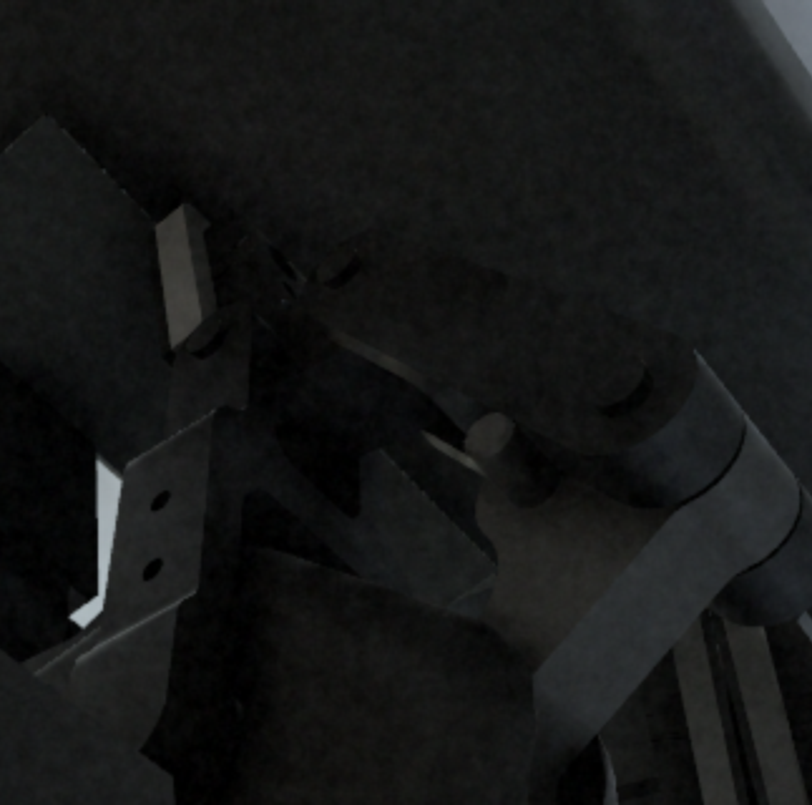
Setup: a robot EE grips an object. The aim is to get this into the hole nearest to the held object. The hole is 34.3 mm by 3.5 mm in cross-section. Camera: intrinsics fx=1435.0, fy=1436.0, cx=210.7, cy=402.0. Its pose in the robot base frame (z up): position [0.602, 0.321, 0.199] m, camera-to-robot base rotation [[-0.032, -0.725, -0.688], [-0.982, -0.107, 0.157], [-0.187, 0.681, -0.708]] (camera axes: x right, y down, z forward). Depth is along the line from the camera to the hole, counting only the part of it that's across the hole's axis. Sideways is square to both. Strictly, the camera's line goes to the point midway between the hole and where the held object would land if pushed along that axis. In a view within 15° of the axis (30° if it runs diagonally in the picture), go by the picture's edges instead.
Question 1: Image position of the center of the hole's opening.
[675, 779]
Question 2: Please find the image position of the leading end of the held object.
[422, 621]
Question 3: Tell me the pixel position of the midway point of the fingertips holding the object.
[121, 357]
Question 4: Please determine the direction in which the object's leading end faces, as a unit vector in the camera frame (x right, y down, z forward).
[0.65, 0.62, 0.44]
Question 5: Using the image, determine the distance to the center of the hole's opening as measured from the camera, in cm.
29.0 cm
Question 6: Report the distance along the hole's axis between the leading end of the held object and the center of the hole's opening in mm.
62.8 mm
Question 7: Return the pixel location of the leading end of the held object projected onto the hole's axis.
[485, 586]
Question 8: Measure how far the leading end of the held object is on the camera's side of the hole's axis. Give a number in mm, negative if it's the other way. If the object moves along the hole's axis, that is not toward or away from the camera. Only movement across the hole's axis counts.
-5.3
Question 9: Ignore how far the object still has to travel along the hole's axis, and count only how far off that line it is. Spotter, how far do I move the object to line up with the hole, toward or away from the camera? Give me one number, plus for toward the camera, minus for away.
+5.3 mm
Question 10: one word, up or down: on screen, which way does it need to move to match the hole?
up
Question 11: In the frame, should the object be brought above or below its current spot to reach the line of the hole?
Above
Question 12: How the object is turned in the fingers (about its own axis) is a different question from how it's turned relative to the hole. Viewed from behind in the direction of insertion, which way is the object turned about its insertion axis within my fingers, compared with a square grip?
Anticlockwise
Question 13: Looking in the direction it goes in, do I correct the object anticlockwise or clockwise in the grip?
clockwise
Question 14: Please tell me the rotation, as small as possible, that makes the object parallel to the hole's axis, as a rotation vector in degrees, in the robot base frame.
[-1, 1, 0]
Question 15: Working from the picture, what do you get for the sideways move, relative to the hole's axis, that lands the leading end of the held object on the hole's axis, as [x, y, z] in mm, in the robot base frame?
[8.0, -9.8, -2.8]
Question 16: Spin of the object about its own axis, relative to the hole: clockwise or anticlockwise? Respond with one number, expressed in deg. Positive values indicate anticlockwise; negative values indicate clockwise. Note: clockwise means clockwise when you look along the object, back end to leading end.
20.3
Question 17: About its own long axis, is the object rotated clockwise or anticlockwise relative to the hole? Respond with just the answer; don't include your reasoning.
Anticlockwise
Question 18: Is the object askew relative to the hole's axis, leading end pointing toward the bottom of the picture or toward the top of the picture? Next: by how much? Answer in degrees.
0.7° up
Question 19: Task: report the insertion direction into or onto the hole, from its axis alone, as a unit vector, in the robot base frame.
[-0.78, -0.63, 0.00]
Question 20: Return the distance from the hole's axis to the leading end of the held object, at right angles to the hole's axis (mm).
12.9
